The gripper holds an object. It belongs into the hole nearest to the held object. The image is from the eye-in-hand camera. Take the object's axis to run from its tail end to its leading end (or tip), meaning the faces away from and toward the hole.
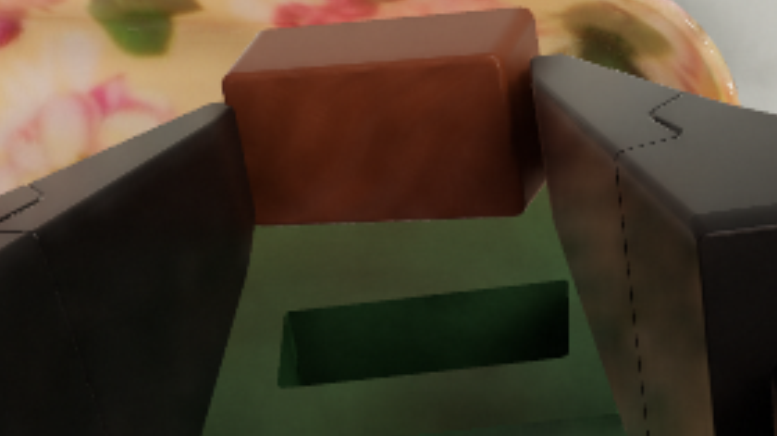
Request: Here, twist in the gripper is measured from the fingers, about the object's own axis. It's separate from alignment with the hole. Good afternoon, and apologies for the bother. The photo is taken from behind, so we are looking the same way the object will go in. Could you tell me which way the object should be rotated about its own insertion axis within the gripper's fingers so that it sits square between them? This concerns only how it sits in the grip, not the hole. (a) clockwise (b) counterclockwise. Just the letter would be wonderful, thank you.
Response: b
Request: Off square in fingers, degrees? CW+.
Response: +13°
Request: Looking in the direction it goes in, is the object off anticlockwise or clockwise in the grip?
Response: clockwise
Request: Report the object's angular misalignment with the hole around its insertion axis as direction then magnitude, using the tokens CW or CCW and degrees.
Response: CW 12
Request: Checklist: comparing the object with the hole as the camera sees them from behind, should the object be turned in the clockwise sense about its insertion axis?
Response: No
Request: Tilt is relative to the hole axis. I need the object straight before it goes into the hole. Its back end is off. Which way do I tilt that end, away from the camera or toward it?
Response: Toward the camera.
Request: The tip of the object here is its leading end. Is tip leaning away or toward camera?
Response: toward
